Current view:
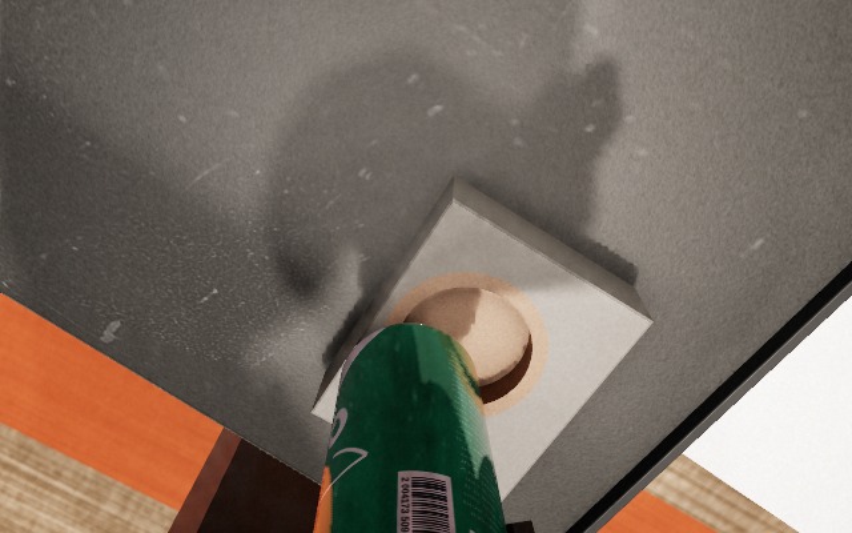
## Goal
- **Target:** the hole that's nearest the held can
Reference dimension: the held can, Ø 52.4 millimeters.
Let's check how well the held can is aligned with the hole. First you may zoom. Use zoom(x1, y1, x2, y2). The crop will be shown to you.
zoom(210, 103, 640, 533)
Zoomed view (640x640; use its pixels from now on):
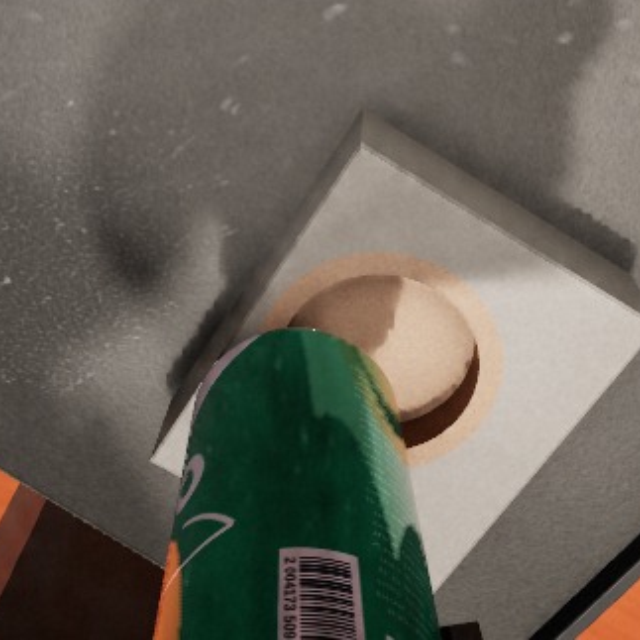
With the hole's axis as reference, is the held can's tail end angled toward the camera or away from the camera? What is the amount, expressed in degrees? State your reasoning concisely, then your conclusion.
If it were straight, the held can would be seen about 31° from end-on
It's seen about 29° from end-on
Its tail end leans 31 - 29 = 2° toward the camera, so its leading end points away from the camera
=> toward, 2 degrees
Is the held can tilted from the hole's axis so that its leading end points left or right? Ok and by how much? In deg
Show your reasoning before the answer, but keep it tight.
Leading end at (295, 406)
50 mm back along its center line: (296, 520)
If it were straight, that would be at (280, 524)
The difference has a component of 16.3 px right
At about 4.59 px/mm, that's 16.3 / 4.59 = 3.6 mm
Its tail end leans asin(3.6 / 50) = 4° that way, so its leading end points left
=> left, 4 degrees
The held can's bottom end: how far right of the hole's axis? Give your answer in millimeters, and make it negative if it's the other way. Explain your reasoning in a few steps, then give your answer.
Leading end at (295, 406), hole at (378, 366)
Gap along the axis ≈ 22.3 mm
Pushed straight in, it lands at (301, 365)
Its miss has a component of 77.0 px left
Scale that way ≈ 3.56 px/mm
Offset = 77.0 / 3.56 = 21.6 mm
=> -21.6
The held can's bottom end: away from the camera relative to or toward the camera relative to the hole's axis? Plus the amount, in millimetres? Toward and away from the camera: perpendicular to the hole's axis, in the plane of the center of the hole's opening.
away, 1.1 mm
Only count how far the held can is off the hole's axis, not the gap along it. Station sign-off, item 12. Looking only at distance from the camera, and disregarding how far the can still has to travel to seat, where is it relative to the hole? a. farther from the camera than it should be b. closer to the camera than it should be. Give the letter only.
a
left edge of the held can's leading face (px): (206, 403)
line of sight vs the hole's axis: 29 degrees
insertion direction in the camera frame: [0.05, -0.37, 0.93]
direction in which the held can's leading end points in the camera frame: [-0.03, -0.35, 0.93]
